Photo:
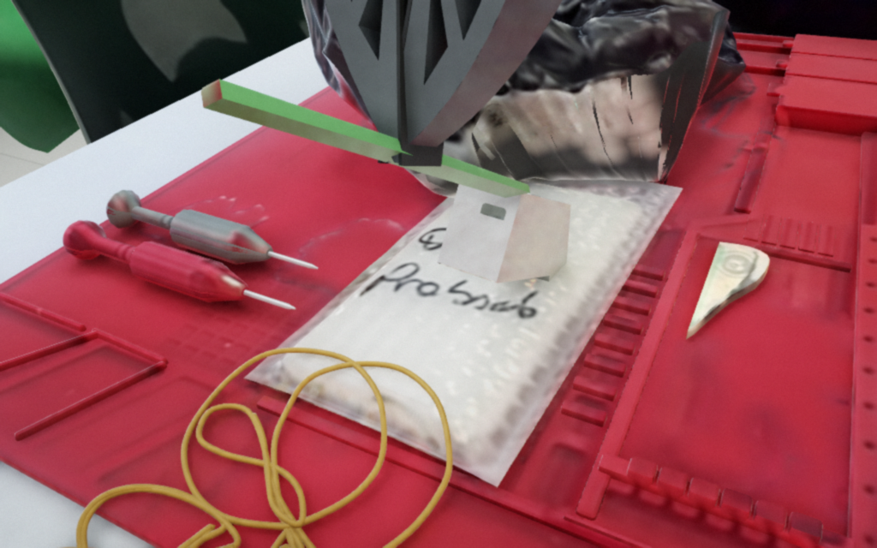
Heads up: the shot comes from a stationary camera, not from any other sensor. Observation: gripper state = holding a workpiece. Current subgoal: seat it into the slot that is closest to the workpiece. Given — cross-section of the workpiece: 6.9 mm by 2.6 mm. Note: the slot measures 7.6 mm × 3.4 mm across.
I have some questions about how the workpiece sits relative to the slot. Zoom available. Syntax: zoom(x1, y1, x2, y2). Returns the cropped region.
zoom(480, 130, 610, 260)
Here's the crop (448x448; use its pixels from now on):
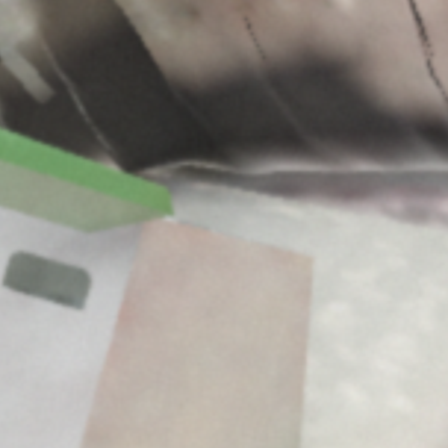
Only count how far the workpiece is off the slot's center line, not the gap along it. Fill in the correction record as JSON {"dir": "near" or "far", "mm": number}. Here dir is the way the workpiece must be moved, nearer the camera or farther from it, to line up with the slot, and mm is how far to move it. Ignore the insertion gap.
{"dir": "far", "mm": 6.6}
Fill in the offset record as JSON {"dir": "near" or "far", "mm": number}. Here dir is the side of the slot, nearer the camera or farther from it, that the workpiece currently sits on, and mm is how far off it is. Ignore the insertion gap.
{"dir": "near", "mm": 6.6}
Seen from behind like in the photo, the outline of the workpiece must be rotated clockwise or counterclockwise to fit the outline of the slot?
clockwise
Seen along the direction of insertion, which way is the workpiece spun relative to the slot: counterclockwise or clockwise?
It's spun counterclockwise.
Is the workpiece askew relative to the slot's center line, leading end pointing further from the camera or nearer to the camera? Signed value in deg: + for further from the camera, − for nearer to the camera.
1
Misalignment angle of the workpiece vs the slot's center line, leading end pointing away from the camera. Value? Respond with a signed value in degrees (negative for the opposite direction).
1
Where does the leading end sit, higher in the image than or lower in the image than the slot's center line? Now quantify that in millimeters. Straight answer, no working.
higher, 7.2 mm
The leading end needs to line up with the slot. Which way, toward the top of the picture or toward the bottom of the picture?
down
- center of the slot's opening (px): (47, 279)
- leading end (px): (135, 208)
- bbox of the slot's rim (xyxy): [3, 252, 90, 310]
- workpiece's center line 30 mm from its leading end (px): (15, 170)
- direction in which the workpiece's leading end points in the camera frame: [0.39, -0.02, 0.92]
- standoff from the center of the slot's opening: 1.1 mm
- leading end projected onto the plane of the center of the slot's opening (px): (139, 209)
